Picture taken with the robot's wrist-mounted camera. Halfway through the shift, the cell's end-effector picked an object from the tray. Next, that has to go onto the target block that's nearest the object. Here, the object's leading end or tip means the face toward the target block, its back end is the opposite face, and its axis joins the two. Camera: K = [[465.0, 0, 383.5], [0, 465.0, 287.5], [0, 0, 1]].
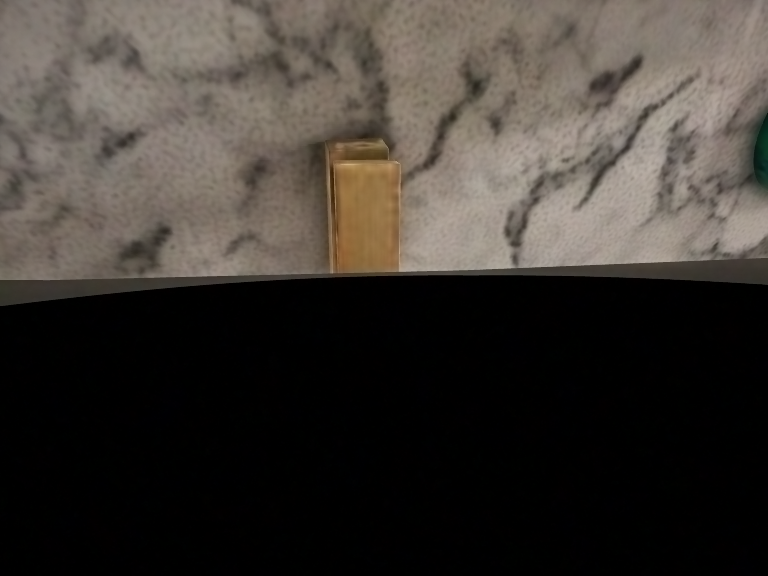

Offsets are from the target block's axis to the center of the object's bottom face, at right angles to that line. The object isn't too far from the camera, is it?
Yes, it is.

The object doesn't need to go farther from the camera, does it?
No, it doesn't.

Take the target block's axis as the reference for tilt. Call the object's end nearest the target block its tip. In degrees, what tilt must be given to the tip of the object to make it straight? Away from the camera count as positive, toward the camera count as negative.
-14°

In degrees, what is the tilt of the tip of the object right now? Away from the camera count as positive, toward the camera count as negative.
+14°
